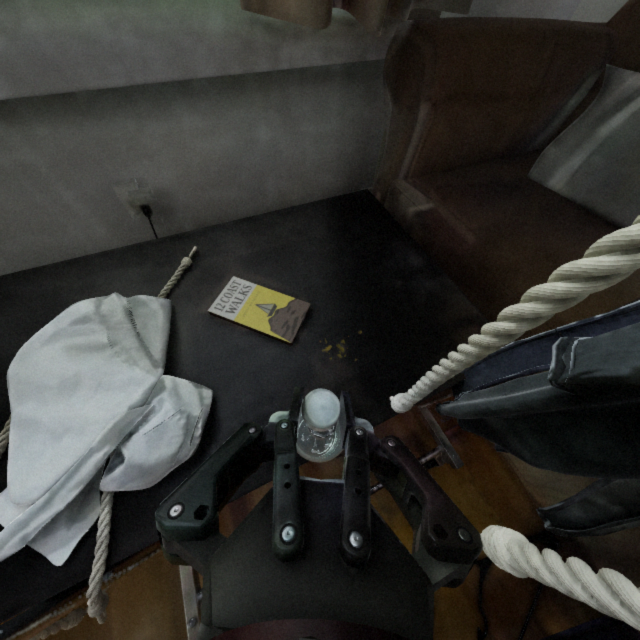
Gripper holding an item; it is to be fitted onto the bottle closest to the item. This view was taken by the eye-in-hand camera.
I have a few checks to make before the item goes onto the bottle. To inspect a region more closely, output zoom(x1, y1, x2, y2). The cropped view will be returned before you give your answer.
zoom(270, 360, 370, 460)
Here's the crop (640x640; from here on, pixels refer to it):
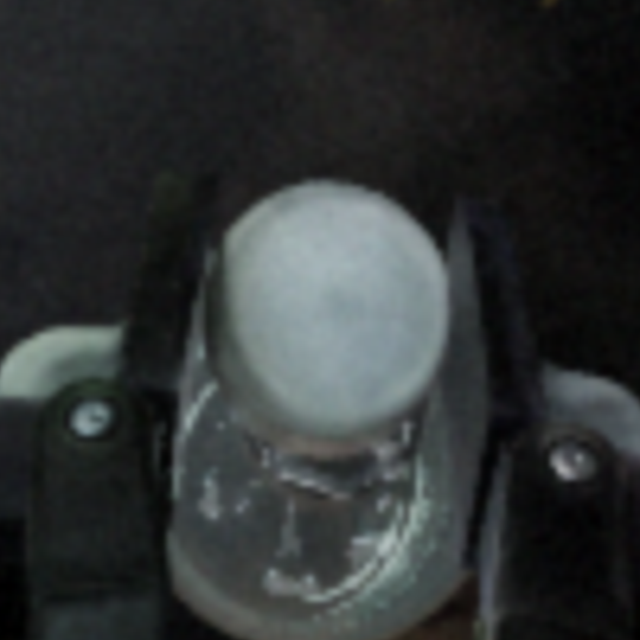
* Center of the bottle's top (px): (337, 384)
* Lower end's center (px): (323, 327)
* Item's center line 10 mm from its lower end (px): (328, 306)
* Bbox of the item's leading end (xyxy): [204, 209, 442, 458]
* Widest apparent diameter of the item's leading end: 250 px
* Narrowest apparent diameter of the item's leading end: 238 px
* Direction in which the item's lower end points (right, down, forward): [-0.06, 0.58, 0.81]
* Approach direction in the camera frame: [-0.05, 0.49, 0.87]

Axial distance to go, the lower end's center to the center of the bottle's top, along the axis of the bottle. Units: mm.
Hard to tell when looking along the axis: probably 0 to 19 mm. A side view would settle it.
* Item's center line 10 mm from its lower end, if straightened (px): (327, 315)
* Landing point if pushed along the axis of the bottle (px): (322, 331)

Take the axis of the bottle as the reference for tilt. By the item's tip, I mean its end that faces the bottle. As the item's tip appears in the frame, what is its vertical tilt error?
Tip tilted down

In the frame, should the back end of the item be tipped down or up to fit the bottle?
down

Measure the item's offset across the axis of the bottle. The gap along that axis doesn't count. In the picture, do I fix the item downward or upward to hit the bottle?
Fix it downward in the picture.

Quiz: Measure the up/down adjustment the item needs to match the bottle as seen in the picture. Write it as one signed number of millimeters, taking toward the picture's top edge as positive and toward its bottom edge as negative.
-6.1 mm
